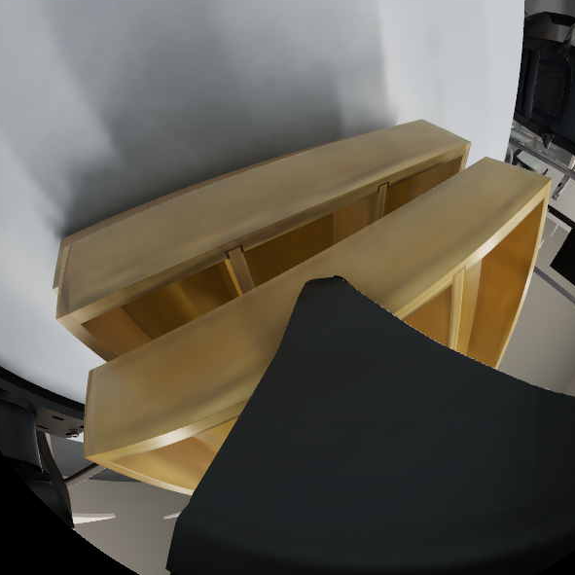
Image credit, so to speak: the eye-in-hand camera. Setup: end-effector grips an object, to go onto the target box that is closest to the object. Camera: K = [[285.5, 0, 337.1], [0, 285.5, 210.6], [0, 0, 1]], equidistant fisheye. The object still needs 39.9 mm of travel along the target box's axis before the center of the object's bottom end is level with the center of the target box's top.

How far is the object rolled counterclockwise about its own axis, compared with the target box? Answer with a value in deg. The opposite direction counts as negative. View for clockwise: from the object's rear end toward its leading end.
+8.1

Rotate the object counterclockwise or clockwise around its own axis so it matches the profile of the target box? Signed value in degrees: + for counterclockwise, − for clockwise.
-8.1

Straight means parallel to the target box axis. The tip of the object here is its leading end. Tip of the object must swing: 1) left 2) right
1

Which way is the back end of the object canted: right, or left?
It's canted left.

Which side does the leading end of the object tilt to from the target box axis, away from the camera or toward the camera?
away

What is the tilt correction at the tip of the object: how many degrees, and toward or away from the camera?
14.4° toward the camera

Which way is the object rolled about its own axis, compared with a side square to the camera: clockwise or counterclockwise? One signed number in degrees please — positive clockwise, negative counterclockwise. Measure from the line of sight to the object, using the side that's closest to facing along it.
+4.5

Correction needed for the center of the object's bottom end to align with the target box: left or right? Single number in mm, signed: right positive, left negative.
-4

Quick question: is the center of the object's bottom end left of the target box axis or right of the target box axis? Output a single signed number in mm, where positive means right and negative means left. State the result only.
+4

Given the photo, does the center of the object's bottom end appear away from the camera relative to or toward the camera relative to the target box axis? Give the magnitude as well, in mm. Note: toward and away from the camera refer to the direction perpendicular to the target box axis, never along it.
away, 11 mm
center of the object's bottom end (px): (366, 389)
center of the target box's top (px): (325, 347)
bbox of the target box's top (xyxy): [53, 141, 472, 437]
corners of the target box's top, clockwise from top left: (53, 319), (472, 141), (402, 340), (244, 437)
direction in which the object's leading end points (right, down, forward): [-0.48, -0.36, 0.80]
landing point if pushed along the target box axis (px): (333, 348)
